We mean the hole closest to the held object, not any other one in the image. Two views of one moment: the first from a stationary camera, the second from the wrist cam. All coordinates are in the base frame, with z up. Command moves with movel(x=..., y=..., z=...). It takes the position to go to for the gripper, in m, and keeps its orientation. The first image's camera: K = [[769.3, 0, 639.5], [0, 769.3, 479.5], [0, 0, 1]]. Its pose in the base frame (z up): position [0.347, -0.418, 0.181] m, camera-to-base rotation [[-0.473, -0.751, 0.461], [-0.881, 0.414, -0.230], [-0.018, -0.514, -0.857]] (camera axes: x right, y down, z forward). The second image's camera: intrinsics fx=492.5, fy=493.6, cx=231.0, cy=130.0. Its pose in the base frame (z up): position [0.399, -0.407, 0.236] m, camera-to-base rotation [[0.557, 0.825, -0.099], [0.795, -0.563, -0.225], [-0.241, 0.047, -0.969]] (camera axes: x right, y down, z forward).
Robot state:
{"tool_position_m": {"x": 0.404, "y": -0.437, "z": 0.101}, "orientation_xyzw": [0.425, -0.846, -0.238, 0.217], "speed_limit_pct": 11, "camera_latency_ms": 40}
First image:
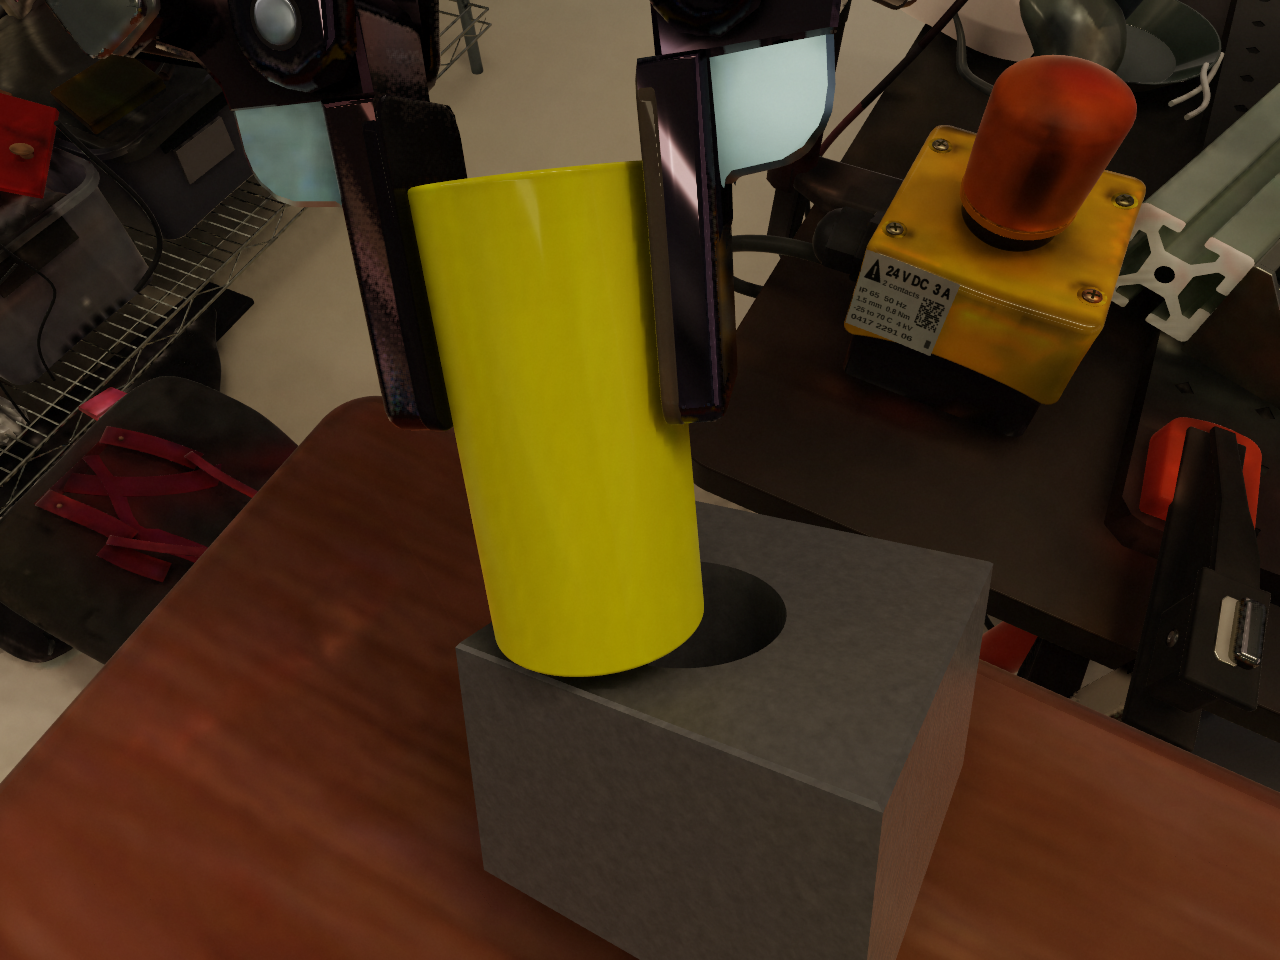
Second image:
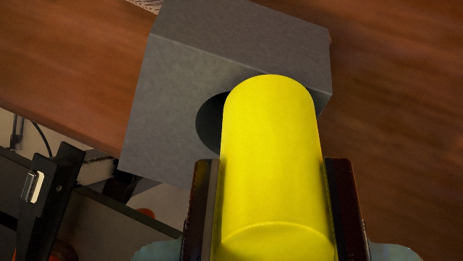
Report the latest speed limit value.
11%
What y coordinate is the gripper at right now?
-0.437
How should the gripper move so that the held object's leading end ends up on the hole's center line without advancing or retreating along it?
movel(x=0.404, y=-0.450, z=0.096)
